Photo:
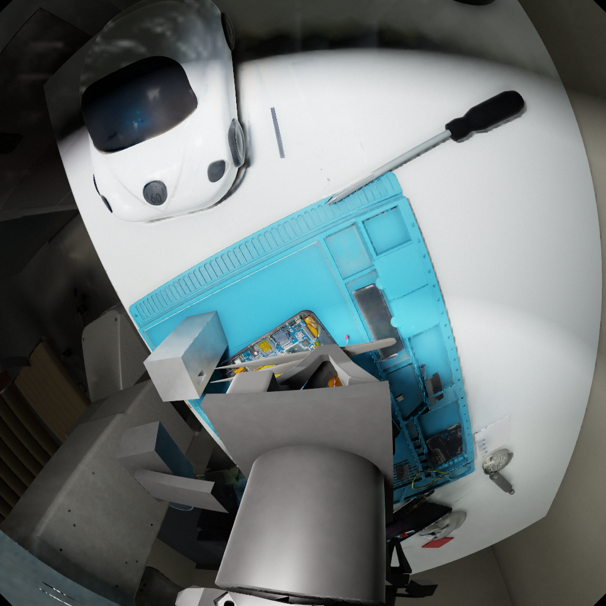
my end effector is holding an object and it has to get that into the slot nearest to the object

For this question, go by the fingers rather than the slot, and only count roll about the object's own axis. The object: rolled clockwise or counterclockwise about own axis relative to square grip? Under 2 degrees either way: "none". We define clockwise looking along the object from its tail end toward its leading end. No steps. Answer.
Counterclockwise
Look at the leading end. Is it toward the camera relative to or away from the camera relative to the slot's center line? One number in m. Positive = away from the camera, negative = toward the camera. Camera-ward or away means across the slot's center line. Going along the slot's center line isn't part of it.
-0.0046
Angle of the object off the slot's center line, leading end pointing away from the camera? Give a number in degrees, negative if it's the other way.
-1
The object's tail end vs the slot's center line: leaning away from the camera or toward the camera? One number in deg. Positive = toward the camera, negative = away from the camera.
-1
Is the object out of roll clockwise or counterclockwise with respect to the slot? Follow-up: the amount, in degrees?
17 degrees counterclockwise
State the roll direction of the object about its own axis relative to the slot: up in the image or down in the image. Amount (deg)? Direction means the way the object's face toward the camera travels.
17 degrees down
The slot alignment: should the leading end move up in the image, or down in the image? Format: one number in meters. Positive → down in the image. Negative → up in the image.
0.0000
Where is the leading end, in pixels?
[211, 375]
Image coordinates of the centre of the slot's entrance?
[201, 376]
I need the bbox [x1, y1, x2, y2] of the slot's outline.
[196, 368, 205, 385]
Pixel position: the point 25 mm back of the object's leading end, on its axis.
[242, 370]
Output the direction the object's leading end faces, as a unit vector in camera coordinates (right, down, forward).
[-0.98, 0.21, 0.07]
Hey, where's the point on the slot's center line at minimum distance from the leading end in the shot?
[214, 375]
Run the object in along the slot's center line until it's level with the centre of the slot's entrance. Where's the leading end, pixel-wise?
[198, 377]
